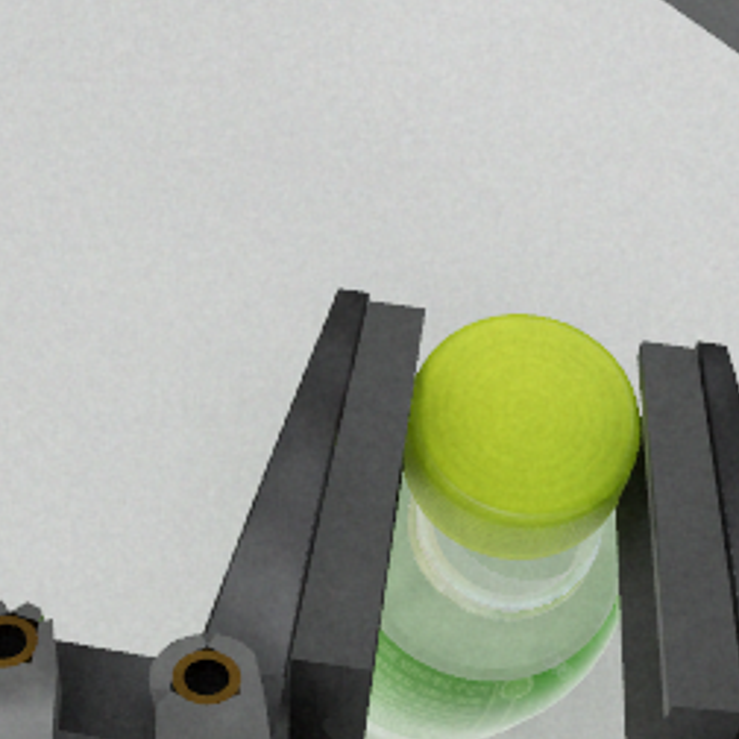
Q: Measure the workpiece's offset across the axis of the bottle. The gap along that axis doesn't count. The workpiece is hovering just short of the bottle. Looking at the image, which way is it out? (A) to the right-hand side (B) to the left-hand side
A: B
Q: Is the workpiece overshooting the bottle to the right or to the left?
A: left
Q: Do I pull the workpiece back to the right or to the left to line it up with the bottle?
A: right
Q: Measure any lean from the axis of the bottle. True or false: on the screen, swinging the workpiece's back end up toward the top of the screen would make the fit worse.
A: True
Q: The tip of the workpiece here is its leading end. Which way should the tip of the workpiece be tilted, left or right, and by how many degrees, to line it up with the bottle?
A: Left, 5.7 degrees
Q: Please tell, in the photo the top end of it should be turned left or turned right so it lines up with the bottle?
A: right
